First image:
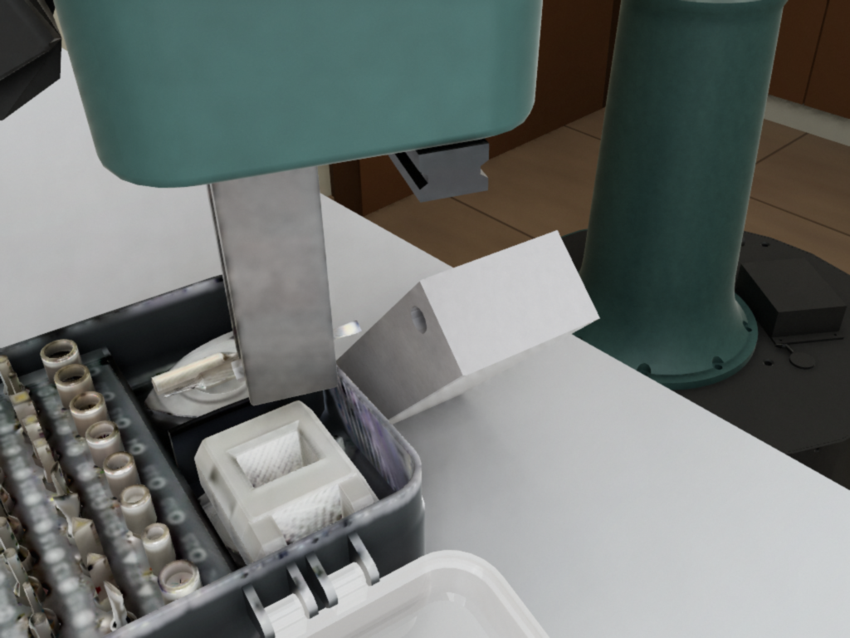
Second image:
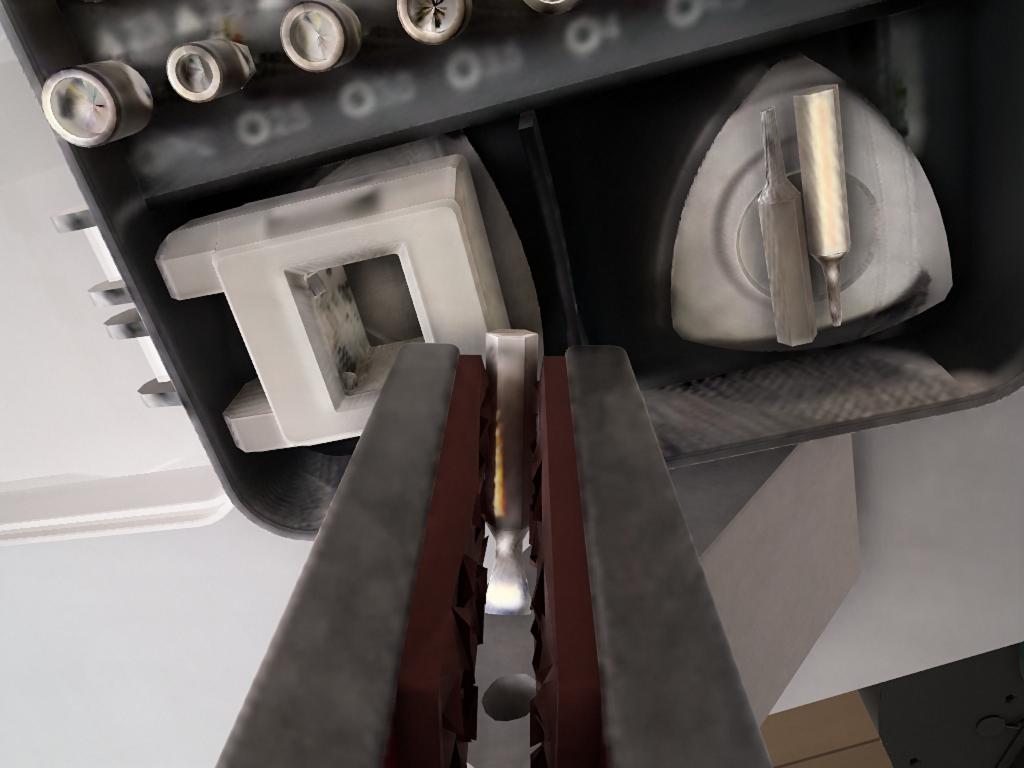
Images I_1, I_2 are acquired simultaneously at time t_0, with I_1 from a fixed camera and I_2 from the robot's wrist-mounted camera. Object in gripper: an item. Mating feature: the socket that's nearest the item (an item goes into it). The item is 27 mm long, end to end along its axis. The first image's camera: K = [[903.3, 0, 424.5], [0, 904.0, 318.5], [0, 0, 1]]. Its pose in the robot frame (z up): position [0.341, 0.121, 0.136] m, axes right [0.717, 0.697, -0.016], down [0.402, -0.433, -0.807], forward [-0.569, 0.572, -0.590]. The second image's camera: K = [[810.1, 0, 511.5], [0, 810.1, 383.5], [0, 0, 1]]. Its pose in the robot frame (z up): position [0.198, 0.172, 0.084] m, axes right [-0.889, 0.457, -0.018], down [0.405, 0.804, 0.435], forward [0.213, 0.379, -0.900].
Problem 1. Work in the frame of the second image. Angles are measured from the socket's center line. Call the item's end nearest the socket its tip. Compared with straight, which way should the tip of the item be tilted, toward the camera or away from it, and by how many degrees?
Away from the camera, 9°
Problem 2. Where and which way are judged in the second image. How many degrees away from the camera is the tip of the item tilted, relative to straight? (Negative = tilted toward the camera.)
-9°
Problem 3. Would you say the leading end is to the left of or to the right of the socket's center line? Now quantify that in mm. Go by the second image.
Right, 2 mm
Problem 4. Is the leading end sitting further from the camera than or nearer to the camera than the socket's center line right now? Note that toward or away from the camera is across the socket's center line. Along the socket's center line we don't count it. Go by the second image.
Nearer
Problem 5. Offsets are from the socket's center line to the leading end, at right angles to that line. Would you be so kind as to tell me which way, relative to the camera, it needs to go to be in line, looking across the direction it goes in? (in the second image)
Away from the camera
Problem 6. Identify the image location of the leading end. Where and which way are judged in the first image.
(358, 324)
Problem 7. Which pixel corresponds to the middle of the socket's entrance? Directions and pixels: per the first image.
(418, 319)
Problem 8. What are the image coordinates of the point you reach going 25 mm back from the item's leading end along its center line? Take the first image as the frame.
(245, 368)
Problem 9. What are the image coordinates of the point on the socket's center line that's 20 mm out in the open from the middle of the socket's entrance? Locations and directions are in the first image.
(335, 351)
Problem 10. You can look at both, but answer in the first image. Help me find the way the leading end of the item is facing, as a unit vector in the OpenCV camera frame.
[0.93, -0.36, 0.11]
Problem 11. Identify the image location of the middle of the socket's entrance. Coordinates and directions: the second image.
(511, 696)
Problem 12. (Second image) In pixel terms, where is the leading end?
(507, 613)
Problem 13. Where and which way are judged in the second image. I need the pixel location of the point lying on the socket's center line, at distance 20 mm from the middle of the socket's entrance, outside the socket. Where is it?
(461, 545)
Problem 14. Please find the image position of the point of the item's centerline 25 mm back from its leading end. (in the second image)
(512, 357)
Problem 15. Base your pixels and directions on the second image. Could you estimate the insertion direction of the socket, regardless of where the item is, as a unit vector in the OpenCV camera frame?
[0.24, 0.88, 0.42]
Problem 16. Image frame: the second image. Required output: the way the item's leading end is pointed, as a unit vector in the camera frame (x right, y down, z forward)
[-0.02, 0.97, 0.24]
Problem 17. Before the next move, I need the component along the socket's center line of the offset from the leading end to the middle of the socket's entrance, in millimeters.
13 mm
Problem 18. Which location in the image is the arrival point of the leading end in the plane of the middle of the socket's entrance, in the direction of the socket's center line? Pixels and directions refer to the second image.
(537, 708)
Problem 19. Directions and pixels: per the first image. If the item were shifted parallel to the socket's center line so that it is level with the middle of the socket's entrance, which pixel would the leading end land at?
(411, 305)
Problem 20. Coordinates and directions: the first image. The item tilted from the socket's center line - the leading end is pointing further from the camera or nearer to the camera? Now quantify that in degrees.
Nearer, 19°
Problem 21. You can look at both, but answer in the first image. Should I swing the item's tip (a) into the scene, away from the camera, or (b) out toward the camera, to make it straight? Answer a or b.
a
